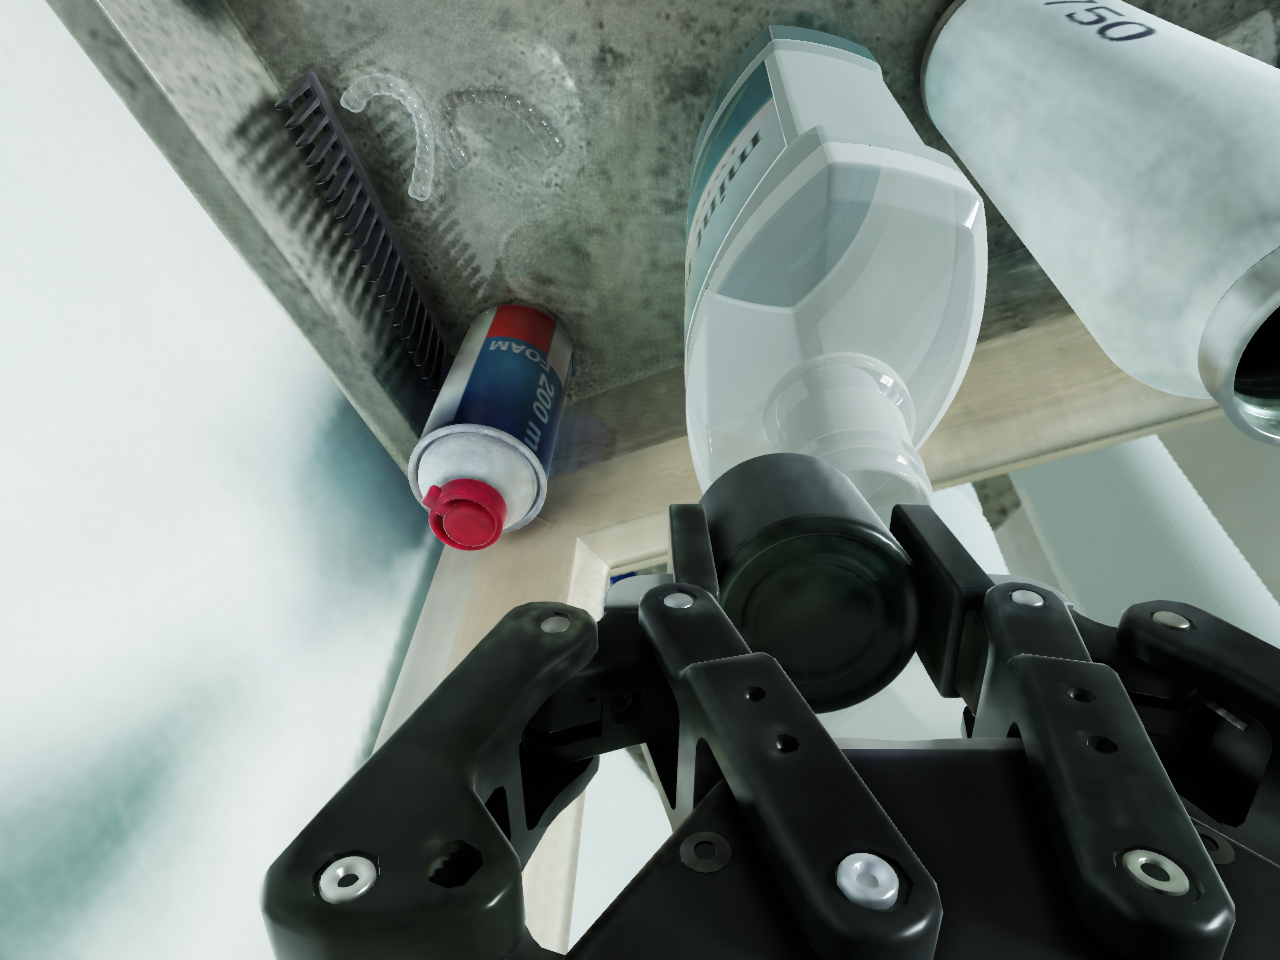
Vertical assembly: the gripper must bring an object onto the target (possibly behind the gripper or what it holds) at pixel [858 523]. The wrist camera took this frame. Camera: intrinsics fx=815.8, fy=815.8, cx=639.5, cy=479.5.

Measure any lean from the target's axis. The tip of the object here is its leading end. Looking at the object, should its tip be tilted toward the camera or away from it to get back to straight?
toward
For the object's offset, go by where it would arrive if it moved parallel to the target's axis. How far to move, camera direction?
7 mm away from the camera.
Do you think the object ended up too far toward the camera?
Yes
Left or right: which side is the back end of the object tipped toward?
Right
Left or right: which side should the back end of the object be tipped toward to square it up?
Left
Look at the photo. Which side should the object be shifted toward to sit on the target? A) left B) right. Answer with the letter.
B
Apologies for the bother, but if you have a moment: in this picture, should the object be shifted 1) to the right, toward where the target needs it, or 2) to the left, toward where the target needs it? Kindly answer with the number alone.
1
